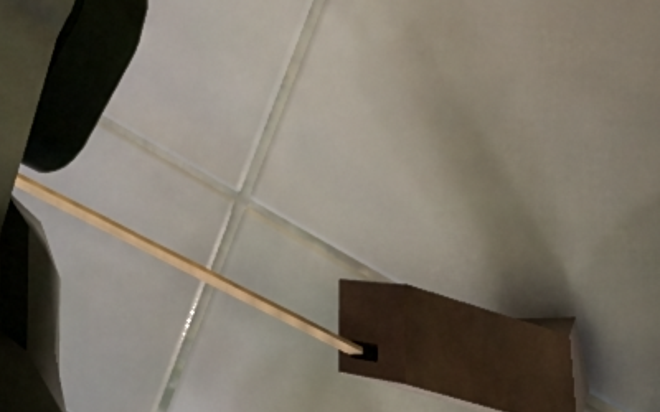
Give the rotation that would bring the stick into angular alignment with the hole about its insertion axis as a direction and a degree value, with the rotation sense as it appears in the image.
clockwise 8 deg
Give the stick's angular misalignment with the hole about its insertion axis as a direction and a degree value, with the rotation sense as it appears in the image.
anticlockwise 8 deg
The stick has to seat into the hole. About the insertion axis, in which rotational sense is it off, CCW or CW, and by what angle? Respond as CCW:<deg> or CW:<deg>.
CCW:8
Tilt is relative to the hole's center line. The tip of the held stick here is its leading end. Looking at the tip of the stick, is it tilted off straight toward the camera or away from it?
Toward
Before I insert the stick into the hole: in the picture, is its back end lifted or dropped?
Lifted
